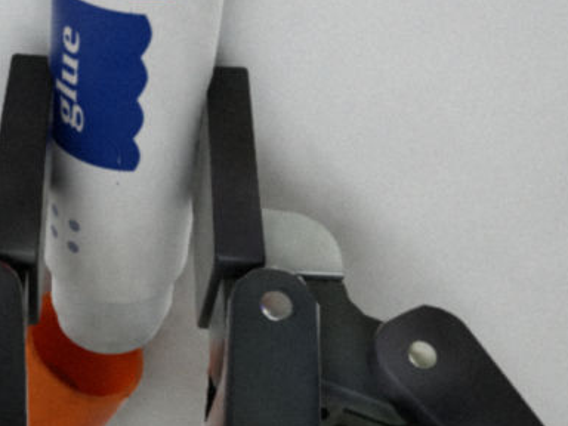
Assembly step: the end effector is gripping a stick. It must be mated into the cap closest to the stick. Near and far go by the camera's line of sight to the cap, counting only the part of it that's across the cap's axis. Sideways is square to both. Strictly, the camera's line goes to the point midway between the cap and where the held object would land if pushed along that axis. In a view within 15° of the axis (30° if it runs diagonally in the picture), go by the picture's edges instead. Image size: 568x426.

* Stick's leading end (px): [110, 310]
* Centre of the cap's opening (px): [86, 342]
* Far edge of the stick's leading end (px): [132, 275]
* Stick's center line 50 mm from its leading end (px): [127, 108]
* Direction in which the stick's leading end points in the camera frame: [-0.10, 0.84, 0.53]
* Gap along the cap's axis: 1.07 cm
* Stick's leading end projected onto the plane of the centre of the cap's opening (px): [85, 342]
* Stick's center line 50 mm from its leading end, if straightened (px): [244, 133]

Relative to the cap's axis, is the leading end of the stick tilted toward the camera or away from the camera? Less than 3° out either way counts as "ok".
Away

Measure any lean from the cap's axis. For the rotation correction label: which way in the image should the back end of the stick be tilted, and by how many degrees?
Right, 22°

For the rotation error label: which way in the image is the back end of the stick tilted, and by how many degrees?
Left, 22°

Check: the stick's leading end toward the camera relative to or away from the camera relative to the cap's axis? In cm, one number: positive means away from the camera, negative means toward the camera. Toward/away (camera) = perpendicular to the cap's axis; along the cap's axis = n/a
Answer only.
-0.01
